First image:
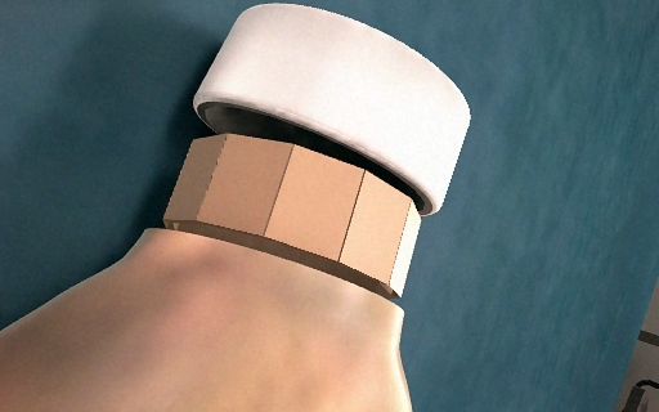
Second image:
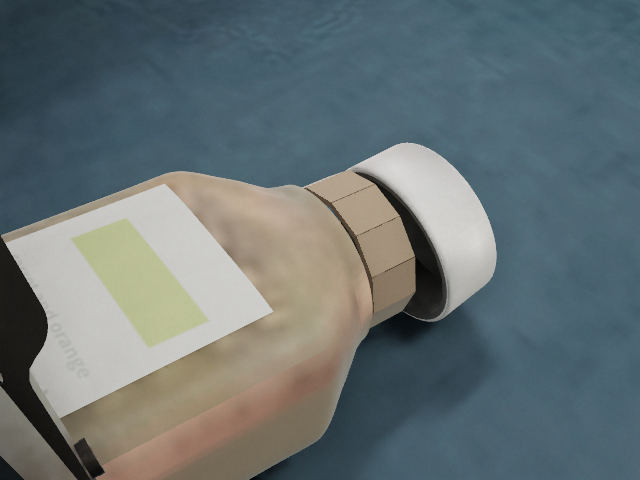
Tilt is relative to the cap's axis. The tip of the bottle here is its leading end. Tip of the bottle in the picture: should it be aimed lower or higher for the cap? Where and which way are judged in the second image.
higher
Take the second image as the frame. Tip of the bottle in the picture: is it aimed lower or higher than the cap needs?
lower
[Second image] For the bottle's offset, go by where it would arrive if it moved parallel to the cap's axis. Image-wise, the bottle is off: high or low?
High
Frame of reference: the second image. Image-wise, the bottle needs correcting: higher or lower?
Lower
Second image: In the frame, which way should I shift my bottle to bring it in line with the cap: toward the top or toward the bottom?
bottom
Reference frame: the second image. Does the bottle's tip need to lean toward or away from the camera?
It needs to lean toward the camera.
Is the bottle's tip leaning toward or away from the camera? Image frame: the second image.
It's leaning away from the camera.
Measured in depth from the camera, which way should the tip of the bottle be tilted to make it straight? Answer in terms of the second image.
Toward the camera
